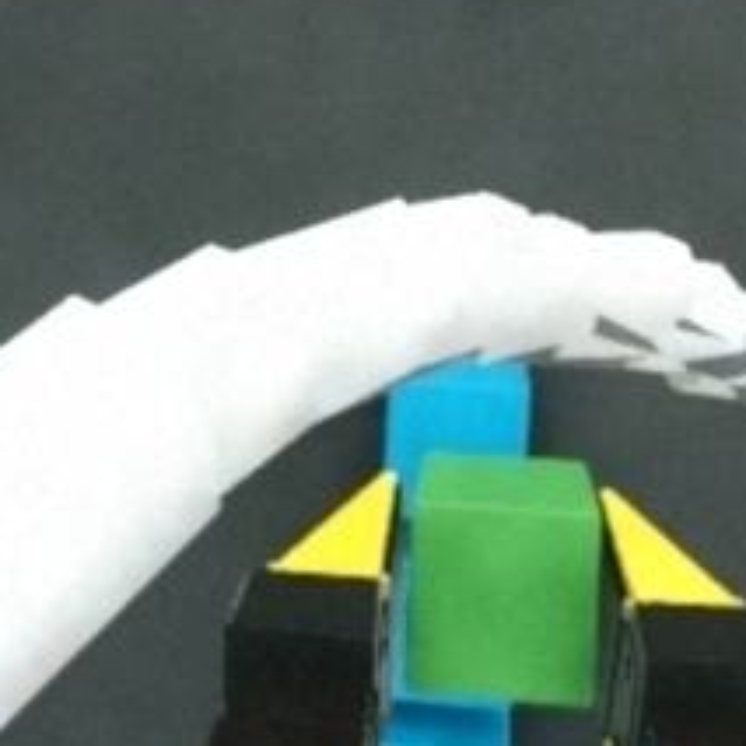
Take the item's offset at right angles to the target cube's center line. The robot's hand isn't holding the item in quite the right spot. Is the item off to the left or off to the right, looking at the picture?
It's off to the right.
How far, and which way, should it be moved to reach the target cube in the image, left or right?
9.8 mm left
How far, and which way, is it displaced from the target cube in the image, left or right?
9.8 mm right
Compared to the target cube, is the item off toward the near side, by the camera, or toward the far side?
Toward the far side, 5.9 mm.
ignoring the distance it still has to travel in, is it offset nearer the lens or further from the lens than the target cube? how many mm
further from the lens, 5.9 mm
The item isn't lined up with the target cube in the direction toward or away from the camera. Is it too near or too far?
Too far
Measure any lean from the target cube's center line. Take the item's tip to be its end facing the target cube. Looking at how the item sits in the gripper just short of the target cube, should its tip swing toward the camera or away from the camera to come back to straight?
Its tip should swing 4° toward the camera.
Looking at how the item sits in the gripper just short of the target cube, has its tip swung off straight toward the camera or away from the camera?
Its tip has swung 4° away from the camera.
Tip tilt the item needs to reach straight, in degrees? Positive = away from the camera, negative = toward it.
-4°
